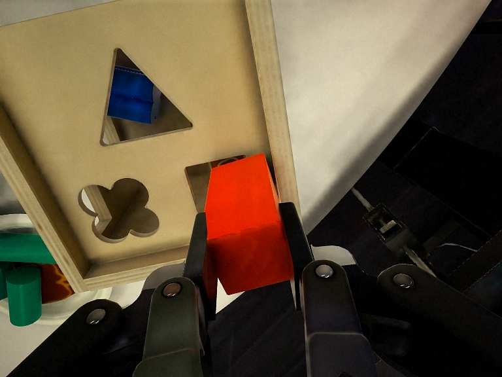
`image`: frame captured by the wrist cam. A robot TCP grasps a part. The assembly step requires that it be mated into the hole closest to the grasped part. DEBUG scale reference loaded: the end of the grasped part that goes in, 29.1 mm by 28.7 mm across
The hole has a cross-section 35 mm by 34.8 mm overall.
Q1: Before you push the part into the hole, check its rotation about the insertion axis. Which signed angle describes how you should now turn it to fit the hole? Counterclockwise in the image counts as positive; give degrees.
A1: -7°
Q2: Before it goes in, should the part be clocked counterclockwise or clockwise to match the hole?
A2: clockwise
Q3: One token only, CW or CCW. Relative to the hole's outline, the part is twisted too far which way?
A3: CCW
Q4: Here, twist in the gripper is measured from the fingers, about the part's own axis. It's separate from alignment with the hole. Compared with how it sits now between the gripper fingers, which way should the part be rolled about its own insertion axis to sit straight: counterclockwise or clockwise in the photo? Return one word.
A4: clockwise
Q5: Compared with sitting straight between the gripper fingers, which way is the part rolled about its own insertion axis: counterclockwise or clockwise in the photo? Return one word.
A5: counterclockwise
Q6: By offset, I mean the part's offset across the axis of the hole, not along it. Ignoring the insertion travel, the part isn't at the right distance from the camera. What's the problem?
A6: It's too close to the camera.
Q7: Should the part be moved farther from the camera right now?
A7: Yes
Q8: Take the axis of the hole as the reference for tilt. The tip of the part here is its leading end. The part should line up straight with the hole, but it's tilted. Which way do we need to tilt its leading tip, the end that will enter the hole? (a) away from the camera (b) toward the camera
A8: a
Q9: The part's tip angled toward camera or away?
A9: toward
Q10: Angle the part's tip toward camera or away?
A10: away
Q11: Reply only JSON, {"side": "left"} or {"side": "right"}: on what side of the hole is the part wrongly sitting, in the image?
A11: {"side": "right"}
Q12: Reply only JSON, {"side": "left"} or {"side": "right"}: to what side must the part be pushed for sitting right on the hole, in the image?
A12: {"side": "left"}
